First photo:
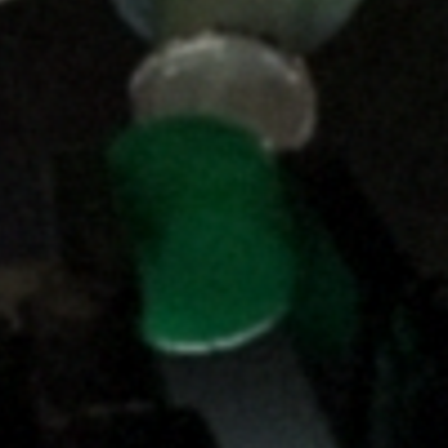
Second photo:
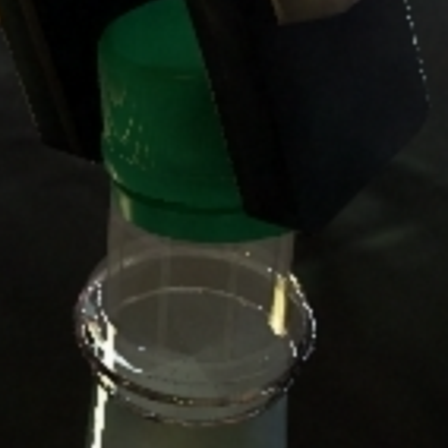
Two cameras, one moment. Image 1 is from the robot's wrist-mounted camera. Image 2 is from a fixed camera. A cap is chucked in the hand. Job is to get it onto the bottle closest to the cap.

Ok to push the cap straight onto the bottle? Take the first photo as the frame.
Not yet. Tilt the cap's back end 12° left and 2° closer to the camera, pivoting on its leading end. Move the cap 5 mm right. Then slide it straight on.
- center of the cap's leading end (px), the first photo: (181, 186)
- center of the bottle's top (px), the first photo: (216, 174)
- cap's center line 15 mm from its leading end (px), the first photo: (198, 264)
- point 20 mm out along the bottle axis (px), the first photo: (209, 271)
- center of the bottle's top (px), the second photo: (202, 200)
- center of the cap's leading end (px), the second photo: (232, 188)
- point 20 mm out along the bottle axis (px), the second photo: (213, 41)
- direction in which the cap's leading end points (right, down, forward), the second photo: [0.10, 0.93, 0.34]
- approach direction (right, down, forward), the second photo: [-0.03, 0.86, 0.50]
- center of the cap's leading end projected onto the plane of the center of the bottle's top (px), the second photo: (229, 222)
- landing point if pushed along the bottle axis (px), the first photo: (183, 166)
